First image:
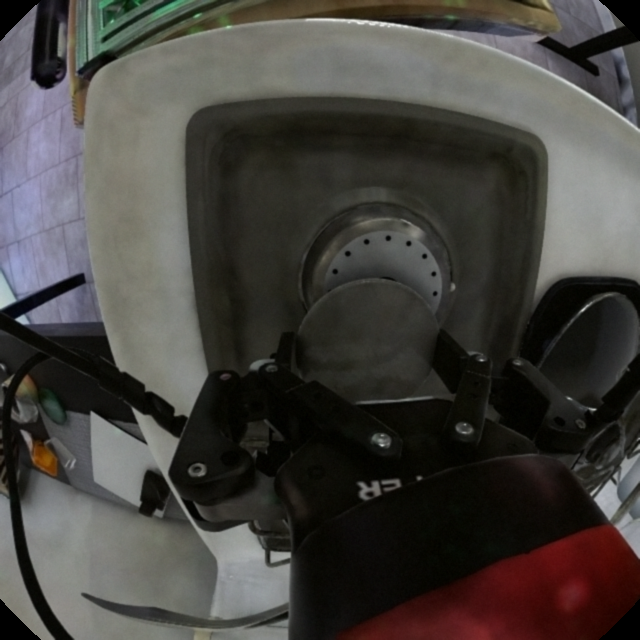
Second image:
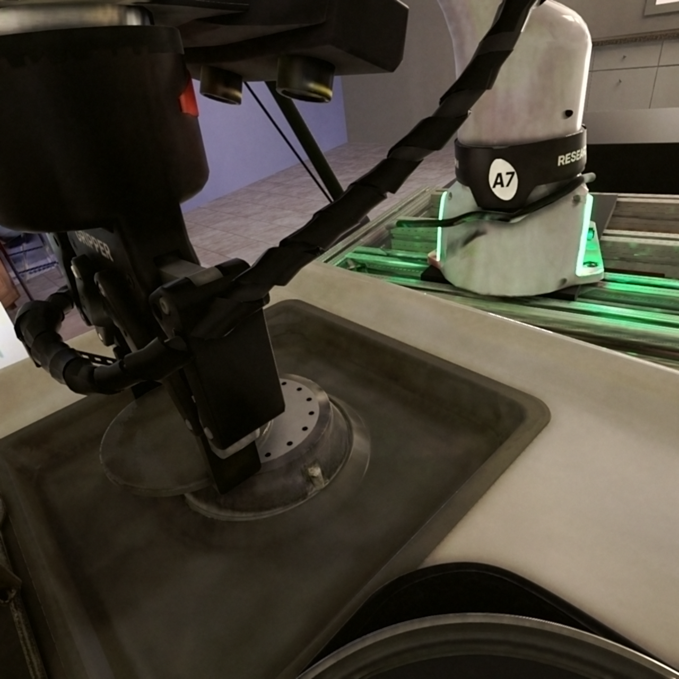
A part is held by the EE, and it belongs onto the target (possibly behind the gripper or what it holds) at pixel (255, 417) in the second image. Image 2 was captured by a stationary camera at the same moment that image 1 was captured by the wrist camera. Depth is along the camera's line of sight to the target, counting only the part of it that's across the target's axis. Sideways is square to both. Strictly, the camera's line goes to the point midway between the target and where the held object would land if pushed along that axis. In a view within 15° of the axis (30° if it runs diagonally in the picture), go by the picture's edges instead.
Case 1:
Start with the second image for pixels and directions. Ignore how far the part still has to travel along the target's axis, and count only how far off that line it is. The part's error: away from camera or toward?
Toward the camera.
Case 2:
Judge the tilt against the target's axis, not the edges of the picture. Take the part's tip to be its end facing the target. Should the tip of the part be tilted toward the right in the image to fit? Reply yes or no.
yes
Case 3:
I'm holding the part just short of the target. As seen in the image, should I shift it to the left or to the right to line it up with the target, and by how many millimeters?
To the right, 31.7 mm
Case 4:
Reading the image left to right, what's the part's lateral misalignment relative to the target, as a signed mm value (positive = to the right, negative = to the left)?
-31.7 mm
